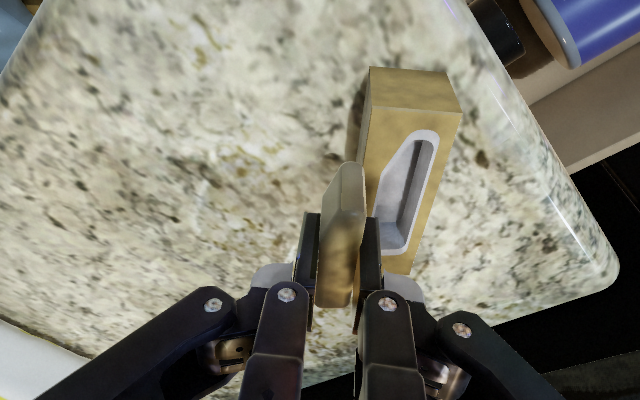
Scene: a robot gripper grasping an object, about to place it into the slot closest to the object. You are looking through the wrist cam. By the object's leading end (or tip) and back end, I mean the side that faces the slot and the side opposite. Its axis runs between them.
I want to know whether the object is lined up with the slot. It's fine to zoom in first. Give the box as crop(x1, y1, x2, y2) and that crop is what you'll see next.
crop(200, 110, 450, 360)
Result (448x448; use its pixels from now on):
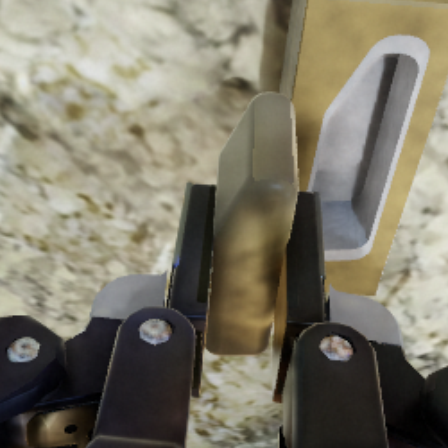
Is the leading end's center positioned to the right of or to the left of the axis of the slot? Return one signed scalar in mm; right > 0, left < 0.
-23
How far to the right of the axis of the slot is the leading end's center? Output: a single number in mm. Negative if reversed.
-23
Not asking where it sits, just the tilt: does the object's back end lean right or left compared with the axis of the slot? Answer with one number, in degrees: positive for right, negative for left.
-0.1
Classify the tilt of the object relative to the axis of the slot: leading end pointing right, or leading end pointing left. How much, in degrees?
Right, 0.1°
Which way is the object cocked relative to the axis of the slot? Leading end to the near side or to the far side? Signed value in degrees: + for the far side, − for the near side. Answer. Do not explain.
-0.6
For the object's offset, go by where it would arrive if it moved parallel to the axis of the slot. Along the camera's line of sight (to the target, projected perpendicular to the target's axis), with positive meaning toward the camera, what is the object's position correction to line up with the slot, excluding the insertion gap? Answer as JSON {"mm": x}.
{"mm": 4}
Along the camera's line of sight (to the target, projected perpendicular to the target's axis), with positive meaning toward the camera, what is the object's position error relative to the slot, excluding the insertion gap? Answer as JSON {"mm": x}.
{"mm": -4}
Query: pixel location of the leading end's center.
(246, 186)
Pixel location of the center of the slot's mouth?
(353, 163)
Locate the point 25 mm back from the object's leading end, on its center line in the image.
(242, 276)
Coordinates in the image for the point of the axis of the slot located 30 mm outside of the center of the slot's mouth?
(366, 273)
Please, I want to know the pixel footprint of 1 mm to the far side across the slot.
3.5
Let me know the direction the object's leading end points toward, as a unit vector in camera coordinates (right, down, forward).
[0.07, -0.66, 0.74]
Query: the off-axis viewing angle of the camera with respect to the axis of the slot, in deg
41.5°
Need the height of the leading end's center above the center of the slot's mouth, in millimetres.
2 mm
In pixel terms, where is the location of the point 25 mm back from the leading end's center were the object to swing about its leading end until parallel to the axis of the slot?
(242, 275)
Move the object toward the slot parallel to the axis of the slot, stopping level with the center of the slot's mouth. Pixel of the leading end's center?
(247, 181)
